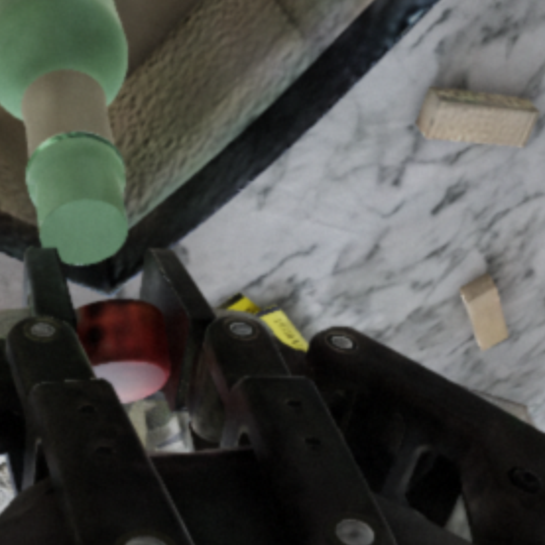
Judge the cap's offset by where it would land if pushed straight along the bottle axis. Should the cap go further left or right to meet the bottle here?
left

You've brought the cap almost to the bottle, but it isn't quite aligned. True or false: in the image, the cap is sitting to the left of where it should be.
False

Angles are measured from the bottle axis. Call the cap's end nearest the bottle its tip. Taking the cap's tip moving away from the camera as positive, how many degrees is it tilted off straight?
-11°

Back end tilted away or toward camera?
away
